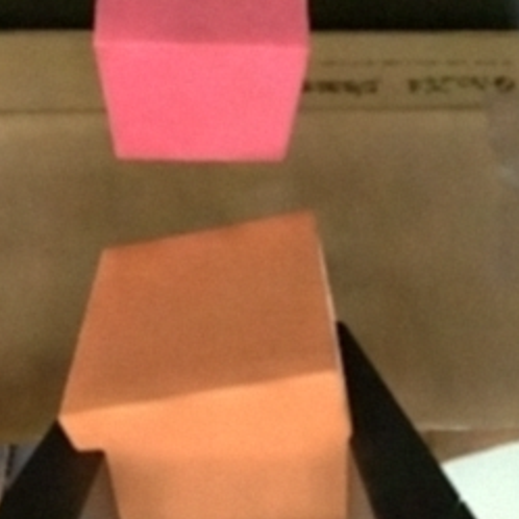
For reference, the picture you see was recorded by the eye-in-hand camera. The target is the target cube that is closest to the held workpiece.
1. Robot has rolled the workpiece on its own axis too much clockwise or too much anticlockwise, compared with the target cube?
anticlockwise

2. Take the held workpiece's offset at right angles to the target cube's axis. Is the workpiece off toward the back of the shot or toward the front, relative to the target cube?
Toward the back

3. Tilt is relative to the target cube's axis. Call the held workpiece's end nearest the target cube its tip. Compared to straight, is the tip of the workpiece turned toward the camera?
No

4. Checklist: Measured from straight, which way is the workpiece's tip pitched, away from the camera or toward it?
The tip is pitched 29.7° away from the camera.

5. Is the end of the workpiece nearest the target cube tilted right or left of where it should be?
right

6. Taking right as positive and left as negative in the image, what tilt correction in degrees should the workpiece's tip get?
-1.7°

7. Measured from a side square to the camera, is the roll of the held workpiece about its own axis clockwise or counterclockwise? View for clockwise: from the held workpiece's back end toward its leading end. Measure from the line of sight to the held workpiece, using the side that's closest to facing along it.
Counterclockwise

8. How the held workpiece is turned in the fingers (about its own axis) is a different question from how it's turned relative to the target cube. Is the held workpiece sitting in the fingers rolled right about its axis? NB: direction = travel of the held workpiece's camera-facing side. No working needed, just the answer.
No

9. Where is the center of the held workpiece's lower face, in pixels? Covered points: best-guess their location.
[230, 304]

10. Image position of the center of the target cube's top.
[202, 112]

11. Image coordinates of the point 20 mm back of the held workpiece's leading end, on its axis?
[229, 393]

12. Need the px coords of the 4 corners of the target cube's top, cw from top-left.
[92, 42], [312, 51], [284, 163], [115, 160]

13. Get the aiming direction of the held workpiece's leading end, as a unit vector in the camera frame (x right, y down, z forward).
[-0.04, -0.58, 0.81]

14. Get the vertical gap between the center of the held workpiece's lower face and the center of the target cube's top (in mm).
34.3 mm

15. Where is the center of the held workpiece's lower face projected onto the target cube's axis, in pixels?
[201, 287]

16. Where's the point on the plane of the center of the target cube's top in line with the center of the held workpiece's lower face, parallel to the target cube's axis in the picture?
[228, 139]

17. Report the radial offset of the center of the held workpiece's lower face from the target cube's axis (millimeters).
10.6 mm
